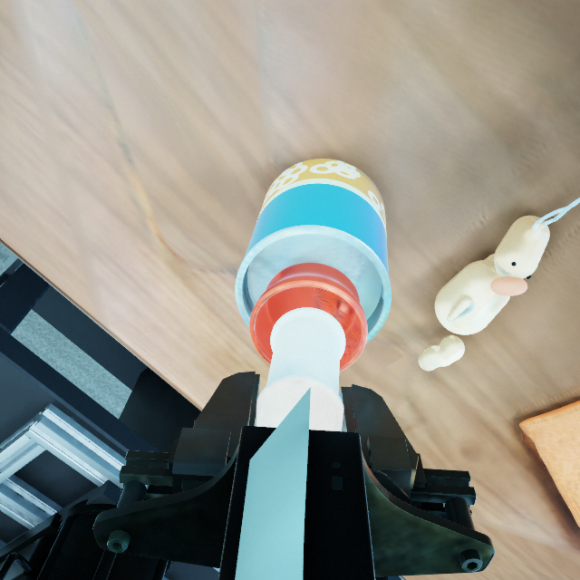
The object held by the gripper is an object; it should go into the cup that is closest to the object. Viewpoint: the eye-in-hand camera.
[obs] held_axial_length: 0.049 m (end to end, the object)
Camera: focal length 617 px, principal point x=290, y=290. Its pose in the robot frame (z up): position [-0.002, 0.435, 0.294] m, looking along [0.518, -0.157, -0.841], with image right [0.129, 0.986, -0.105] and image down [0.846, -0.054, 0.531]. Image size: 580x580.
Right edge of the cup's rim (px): x=361, y=340
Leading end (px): x=308, y=340
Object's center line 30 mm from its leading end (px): x=303, y=383
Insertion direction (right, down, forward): [0.11, -0.53, 0.84]
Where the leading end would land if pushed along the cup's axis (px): x=309, y=332
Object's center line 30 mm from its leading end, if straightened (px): x=301, y=391
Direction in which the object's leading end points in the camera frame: [0.08, -0.43, 0.90]

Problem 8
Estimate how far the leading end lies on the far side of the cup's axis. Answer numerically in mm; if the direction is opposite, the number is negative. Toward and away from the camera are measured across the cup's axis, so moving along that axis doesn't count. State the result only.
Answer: -0.2

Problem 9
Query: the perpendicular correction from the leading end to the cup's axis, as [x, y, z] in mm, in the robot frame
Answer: [0.1, -0.5, 0.0]
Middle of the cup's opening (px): x=307, y=333
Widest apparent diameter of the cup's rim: 108 px
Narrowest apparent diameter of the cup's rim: 86 px
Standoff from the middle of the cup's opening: 4.9 mm

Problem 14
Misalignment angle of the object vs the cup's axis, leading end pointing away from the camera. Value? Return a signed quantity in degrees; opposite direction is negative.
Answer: +7

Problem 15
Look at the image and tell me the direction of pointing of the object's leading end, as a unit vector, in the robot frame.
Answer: [0.11, -0.04, -0.99]
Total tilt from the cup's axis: 7°
